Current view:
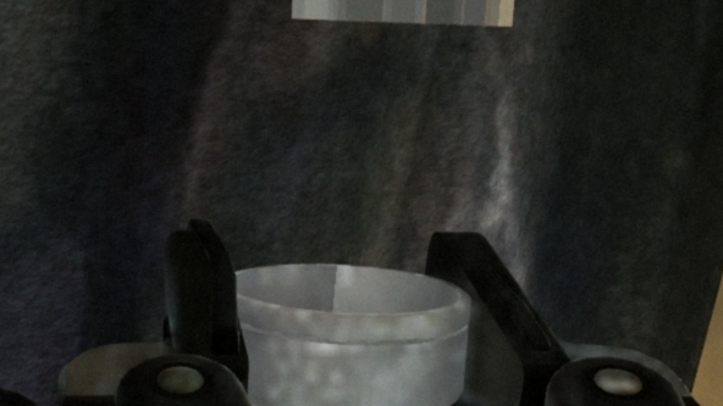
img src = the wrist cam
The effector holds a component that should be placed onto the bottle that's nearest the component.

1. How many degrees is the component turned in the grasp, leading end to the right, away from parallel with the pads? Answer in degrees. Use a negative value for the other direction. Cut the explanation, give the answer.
0.5
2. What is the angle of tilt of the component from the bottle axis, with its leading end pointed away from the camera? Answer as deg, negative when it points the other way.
-0.6
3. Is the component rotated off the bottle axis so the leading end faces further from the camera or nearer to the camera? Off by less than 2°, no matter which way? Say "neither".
neither
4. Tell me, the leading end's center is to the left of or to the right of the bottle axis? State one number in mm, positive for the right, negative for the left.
-5
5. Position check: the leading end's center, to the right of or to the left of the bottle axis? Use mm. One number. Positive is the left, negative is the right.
5
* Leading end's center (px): (343, 287)
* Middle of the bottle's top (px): (402, 22)
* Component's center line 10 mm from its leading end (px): (338, 371)
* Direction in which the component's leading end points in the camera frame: [0.03, -0.98, -0.21]
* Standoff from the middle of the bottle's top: 30 mm
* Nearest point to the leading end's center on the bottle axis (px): (384, 296)
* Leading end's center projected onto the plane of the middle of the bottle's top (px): (359, 21)
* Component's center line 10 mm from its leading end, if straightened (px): (338, 372)
